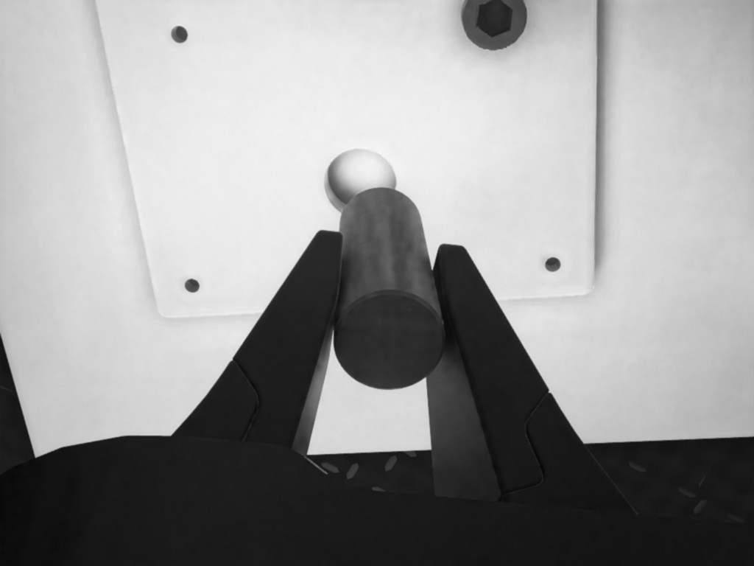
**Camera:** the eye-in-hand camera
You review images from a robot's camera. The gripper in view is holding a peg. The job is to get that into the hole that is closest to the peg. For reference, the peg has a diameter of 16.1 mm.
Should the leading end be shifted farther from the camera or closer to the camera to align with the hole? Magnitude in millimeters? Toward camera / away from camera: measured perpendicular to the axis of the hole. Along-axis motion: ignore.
4 mm farther

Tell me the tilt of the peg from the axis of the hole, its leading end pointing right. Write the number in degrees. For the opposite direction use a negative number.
-5

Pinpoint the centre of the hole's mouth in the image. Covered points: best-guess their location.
(360, 183)

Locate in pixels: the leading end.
(380, 226)

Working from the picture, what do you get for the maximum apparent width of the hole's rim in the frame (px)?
73

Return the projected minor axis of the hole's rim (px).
69

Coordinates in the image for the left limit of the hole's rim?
(324, 176)

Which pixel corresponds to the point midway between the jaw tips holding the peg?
(378, 258)

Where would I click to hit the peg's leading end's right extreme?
(420, 233)

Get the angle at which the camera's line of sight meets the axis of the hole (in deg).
17

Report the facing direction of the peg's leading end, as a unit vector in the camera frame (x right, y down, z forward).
[-0.02, -0.40, 0.92]

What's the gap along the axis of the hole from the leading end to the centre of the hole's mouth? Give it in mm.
39 mm

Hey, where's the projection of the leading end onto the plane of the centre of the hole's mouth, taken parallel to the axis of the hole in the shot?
(389, 171)
